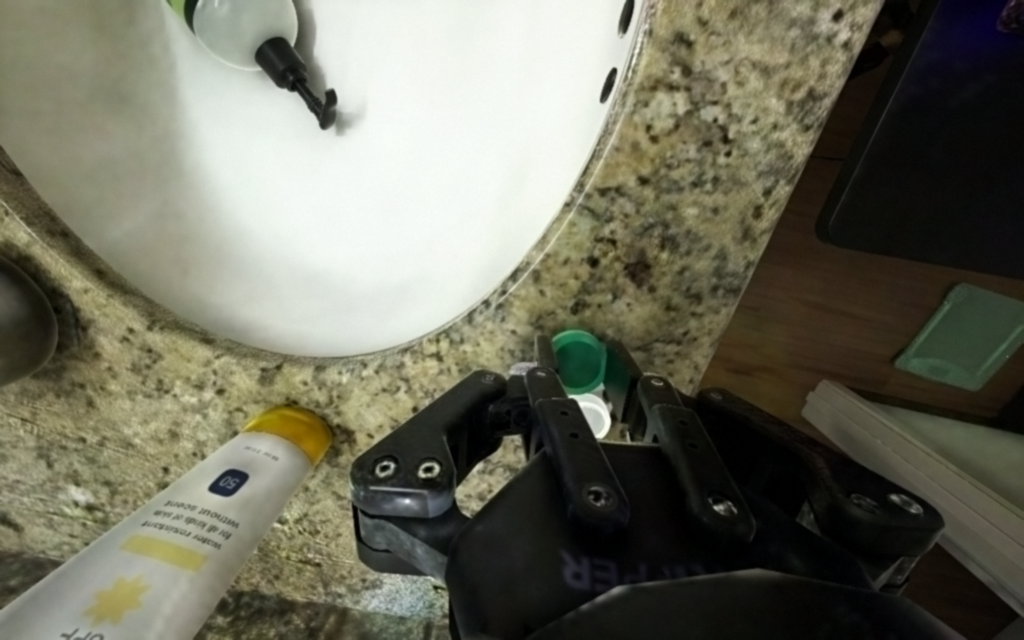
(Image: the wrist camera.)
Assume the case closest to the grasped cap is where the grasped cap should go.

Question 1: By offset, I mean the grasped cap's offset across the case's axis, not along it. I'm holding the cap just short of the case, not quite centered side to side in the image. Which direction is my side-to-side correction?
Rightward.

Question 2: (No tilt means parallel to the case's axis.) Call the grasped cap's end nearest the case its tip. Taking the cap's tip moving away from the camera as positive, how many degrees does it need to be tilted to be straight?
-11.8°

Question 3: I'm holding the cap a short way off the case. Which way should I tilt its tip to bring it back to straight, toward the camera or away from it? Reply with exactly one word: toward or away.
toward

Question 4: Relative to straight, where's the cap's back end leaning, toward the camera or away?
It's leaning toward the camera.

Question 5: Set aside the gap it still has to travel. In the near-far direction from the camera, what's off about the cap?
It's too near the camera.

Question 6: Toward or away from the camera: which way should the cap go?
Away from the camera

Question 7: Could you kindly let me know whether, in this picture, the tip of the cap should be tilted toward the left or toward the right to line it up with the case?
The tip should be tilted toward the right.

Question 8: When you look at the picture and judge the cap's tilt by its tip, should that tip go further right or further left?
The tip should go further right.

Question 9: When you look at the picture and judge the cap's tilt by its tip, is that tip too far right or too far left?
The tip is too far left.
